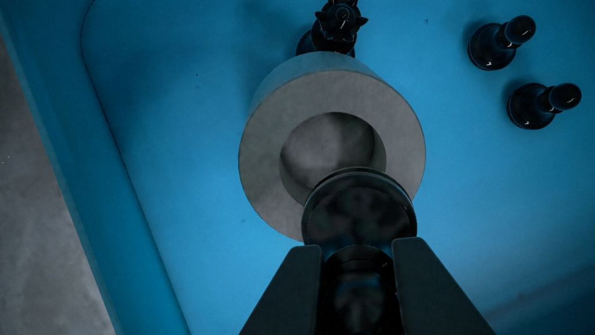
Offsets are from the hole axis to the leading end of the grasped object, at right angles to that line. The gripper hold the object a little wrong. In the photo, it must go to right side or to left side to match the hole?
Left side

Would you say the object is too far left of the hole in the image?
No

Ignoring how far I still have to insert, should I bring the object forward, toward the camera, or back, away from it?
I should bring it forward.

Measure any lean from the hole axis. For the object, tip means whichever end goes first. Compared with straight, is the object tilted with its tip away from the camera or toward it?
It's tilted with its tip away from the camera.

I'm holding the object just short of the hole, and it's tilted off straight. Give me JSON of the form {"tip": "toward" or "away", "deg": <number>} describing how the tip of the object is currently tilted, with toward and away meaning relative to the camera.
{"tip": "away", "deg": 3}

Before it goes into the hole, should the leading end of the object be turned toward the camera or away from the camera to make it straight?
toward

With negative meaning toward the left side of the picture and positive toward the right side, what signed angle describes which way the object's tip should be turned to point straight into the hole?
-7°
